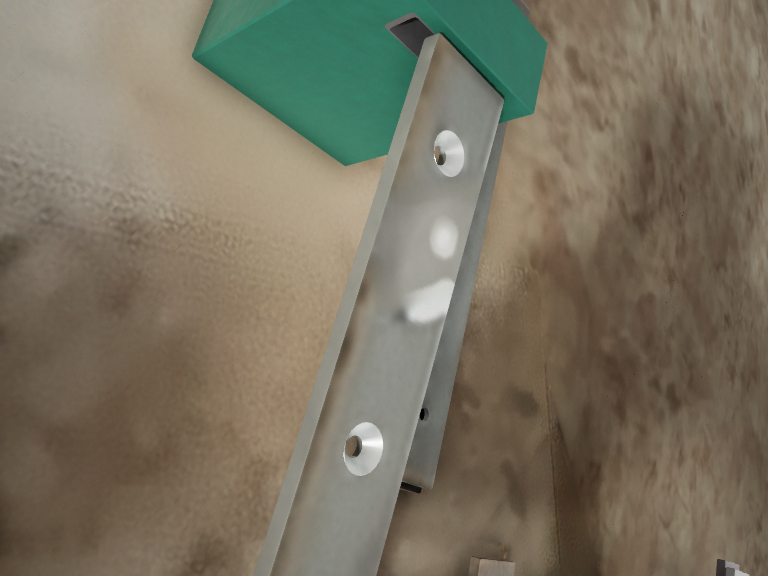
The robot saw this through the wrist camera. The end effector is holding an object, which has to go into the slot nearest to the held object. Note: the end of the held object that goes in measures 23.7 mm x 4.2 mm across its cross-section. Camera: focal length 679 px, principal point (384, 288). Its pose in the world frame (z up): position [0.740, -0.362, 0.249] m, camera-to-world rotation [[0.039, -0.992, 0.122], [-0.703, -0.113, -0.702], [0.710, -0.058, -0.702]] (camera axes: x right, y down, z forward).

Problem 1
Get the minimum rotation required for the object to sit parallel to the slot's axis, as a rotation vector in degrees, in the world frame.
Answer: [1, 3, 1]
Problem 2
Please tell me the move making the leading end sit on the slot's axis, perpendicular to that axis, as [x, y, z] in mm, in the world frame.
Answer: [0.7, 2.3, -5.0]
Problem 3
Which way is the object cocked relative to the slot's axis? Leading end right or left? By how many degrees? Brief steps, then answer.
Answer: Leading end at (466, 69)
50 mm back along its center line: (402, 287)
If it were straight, that would be at (414, 287)
The difference has a component of 11.7 px left
At about 5.3 px/mm, that's 11.7 / 5.3 = 2.2 mm
Its rear end leans asin(2.2 / 50) = 3° that way, so its leading end points right
Answer: right, 3°
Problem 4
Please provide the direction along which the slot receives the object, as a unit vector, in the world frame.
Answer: [0.96, -0.28, 0.00]
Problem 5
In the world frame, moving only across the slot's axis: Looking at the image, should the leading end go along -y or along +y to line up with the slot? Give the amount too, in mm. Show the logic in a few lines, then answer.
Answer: Move right ≈ -5.2 mm, along [-0.20, -0.69, 0.69]
Move to the far side ≈ 1.9 mm, along [-0.19, -0.66, -0.72]
y: -5.2 × -0.69 + 1.9 × -0.66 = 2.3 mm
Answer: +y, 2.3 mm
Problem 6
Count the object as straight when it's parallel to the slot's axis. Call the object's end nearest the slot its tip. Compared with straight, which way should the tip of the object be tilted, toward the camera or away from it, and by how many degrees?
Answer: Away from the camera, 2°
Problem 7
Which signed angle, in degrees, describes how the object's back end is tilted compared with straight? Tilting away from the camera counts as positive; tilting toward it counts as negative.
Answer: +2°
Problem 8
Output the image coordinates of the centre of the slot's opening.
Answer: (443, 62)
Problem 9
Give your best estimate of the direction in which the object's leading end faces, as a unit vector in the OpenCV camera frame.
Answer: [0.28, -0.92, 0.28]
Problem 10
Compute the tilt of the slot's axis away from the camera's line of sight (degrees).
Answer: 53°
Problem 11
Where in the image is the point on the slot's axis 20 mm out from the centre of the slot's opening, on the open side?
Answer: (423, 142)
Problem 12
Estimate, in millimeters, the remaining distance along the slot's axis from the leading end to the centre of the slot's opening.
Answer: 1.7 mm
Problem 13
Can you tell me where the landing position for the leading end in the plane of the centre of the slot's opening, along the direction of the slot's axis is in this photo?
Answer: (468, 62)
